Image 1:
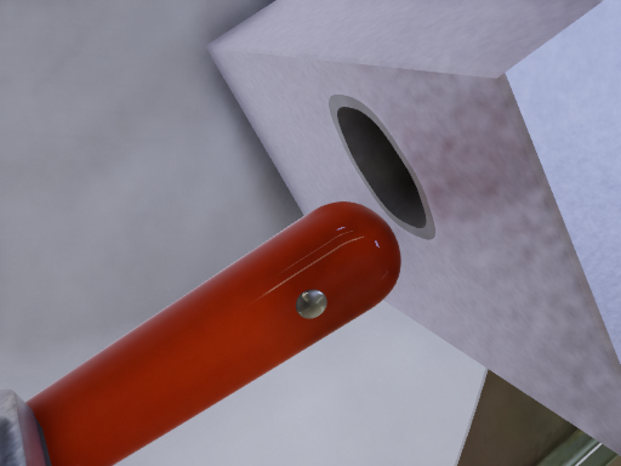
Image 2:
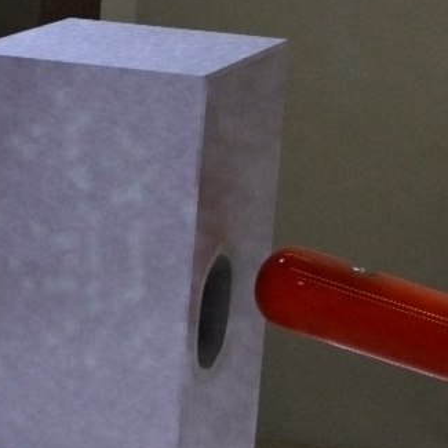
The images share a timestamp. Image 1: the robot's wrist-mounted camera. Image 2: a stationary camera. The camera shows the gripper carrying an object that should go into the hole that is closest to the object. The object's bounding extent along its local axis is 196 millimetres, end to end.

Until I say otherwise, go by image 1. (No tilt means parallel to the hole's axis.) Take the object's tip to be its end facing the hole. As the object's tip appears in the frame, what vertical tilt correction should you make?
Tip tilted up
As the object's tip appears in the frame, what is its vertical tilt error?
Tip tilted down
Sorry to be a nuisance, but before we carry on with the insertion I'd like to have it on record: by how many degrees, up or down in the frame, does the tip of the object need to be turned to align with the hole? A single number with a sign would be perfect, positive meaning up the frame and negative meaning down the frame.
+5°
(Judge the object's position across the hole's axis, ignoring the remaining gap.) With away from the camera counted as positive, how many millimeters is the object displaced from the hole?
-2.1 mm
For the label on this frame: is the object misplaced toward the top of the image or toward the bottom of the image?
Bottom
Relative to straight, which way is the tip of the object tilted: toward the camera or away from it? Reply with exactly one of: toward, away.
toward
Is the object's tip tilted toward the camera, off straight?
Yes.
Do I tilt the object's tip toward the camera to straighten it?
No.
